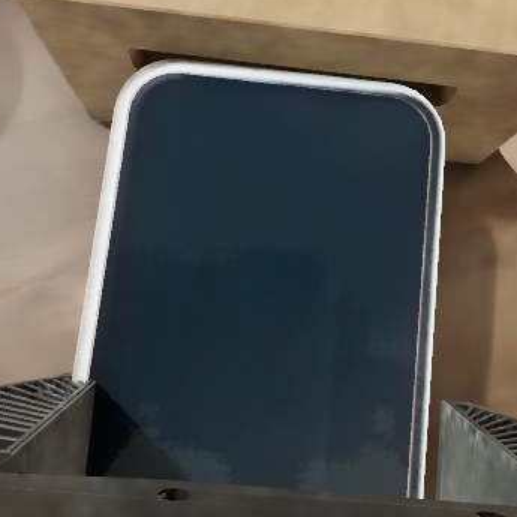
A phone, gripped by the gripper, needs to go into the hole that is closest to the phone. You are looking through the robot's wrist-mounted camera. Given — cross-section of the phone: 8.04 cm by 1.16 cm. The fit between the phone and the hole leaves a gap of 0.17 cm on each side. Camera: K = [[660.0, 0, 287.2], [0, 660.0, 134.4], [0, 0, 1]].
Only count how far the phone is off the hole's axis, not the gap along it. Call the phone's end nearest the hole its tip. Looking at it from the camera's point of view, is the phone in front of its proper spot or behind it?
front
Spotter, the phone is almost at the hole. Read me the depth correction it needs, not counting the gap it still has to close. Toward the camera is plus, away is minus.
-6.0 mm
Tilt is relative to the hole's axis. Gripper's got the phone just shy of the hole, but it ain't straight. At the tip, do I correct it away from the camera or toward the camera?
Away
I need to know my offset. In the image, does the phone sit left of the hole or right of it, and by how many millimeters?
Left of it, 1.6 mm
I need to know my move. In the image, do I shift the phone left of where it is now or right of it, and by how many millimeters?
Right of it, 1.6 mm
